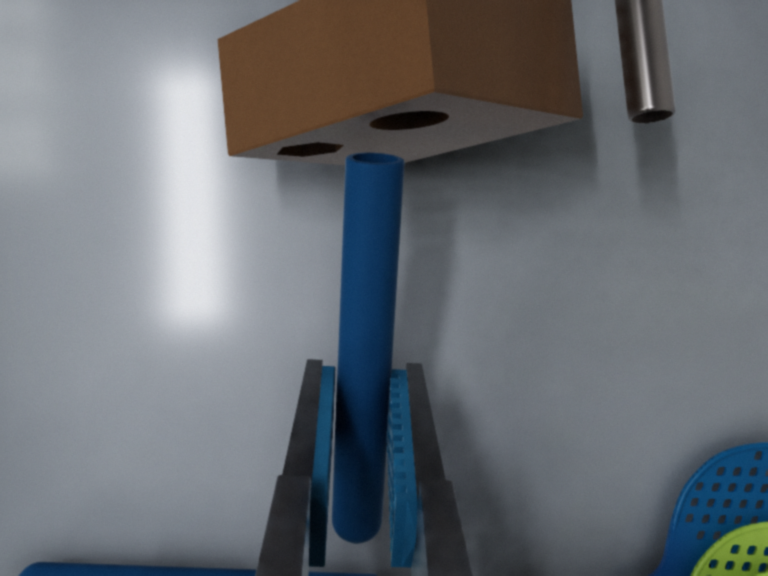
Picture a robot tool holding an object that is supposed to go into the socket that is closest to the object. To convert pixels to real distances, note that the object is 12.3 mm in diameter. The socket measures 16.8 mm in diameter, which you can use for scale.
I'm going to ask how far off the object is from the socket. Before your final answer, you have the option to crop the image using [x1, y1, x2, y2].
[260, 10, 600, 350]
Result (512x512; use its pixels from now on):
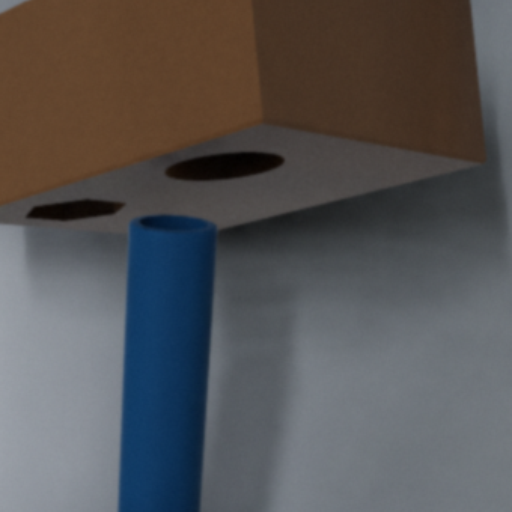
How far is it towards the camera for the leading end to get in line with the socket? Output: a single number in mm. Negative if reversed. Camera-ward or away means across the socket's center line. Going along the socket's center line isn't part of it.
-2.7
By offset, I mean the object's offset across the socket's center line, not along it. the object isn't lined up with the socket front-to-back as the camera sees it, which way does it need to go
back, away from the camera
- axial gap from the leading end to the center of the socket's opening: 7.6 mm
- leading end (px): (173, 223)
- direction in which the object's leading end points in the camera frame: [0.05, -0.94, -0.35]
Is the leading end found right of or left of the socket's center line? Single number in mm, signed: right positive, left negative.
-7.8
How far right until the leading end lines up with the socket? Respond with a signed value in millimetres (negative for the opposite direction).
7.8
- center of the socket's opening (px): (224, 167)
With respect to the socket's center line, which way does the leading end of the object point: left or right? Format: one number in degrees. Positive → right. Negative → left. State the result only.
9
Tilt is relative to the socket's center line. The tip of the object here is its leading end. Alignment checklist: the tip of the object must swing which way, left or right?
left
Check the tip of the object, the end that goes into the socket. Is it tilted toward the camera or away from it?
Toward the camera
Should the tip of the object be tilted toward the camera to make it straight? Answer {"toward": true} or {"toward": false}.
{"toward": false}
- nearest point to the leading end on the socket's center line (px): (229, 220)
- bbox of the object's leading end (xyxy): [128, 213, 218, 232]
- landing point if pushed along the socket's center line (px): (168, 168)
